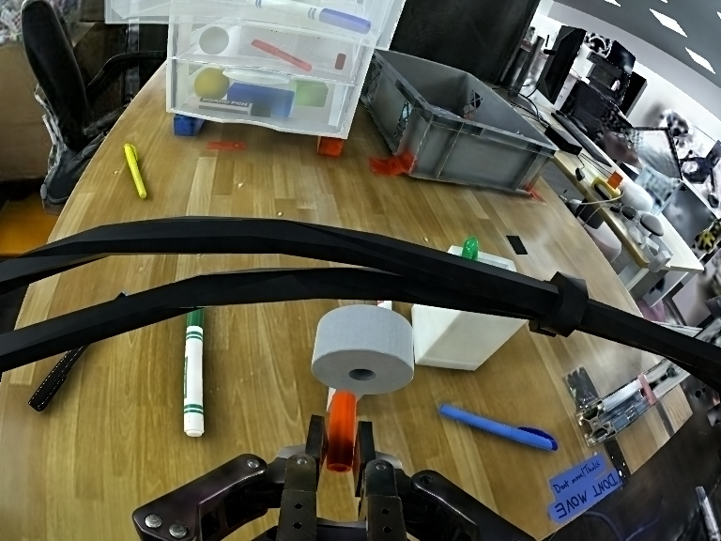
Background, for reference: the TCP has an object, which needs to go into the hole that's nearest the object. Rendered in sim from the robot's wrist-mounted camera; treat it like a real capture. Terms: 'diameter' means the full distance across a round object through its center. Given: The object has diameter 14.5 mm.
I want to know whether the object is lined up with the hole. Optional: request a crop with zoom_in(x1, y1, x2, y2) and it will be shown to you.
zoom_in(250, 350, 430, 530)
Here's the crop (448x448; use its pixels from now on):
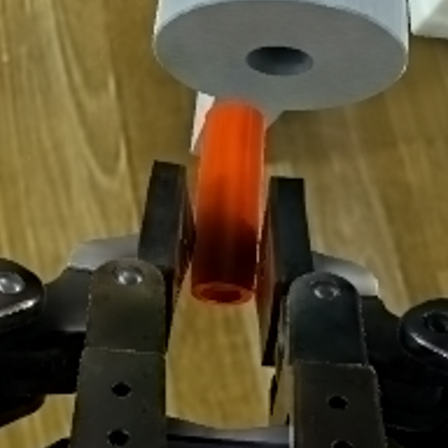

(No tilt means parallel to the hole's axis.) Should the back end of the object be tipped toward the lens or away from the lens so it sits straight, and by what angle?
Away from the lens, 12°

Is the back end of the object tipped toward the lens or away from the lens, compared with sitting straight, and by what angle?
Toward the lens, 12°

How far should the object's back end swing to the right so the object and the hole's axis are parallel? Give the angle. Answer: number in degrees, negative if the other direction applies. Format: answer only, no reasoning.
-1

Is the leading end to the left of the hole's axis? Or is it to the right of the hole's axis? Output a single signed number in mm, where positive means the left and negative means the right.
9.6

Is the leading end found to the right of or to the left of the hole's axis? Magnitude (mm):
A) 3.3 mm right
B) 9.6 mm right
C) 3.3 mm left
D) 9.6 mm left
D
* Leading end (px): (235, 119)
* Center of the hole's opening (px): (279, 61)
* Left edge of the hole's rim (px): (245, 58)
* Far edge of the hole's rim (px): (277, 75)
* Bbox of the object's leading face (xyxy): [204, 102, 265, 135]
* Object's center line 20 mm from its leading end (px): (229, 190)
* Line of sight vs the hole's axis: 64°
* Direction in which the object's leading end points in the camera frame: [0.03, -0.57, 0.82]
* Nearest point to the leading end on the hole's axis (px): (275, 121)
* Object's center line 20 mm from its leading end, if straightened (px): (227, 197)
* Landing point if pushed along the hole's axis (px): (240, 59)
